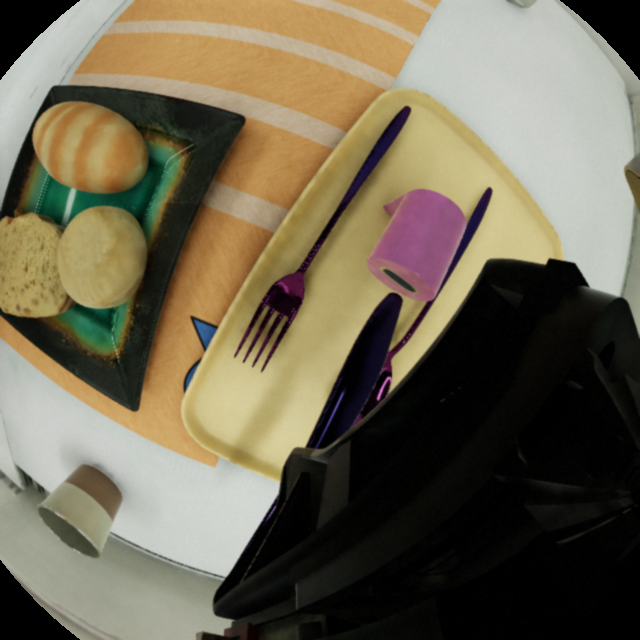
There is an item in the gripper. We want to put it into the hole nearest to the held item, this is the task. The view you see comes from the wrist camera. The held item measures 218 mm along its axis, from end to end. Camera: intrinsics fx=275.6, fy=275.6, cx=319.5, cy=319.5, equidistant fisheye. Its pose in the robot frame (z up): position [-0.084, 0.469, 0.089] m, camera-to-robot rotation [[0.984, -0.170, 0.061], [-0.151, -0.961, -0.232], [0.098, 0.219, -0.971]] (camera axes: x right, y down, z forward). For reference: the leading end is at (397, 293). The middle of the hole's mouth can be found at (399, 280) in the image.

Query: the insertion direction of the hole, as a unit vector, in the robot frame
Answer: [0.66, 0.73, -0.21]

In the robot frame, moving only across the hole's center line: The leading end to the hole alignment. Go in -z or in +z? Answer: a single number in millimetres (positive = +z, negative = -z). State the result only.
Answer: -3

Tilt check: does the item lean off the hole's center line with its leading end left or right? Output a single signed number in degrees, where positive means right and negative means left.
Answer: -5

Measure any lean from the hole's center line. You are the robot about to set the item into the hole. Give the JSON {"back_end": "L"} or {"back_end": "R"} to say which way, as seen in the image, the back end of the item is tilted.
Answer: {"back_end": "R"}

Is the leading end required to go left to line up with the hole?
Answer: Yes

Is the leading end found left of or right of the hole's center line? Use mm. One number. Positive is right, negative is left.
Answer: 2

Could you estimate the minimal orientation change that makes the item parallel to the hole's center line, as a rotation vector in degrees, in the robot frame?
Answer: [0, -1, -5]
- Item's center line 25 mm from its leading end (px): (375, 342)
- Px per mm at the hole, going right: 2.1
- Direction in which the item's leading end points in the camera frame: [0.44, -0.89, 0.07]
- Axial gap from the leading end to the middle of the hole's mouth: 7 mm
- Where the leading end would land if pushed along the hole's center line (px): (404, 281)
